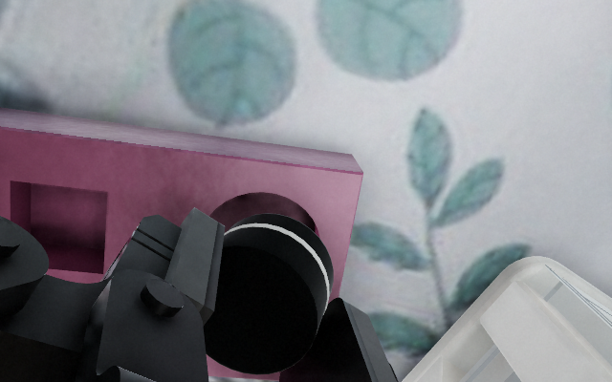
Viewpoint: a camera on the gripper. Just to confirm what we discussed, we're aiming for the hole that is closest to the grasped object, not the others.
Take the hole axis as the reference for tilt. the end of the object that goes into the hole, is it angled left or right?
right

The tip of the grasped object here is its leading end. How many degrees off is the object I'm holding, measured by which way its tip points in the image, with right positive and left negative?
19°

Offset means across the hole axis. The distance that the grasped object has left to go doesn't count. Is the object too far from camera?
Yes

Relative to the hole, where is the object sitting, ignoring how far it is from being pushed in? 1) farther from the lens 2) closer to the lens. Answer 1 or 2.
1

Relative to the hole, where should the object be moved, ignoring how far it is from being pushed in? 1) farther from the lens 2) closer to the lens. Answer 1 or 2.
2

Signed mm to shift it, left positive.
3.5 mm
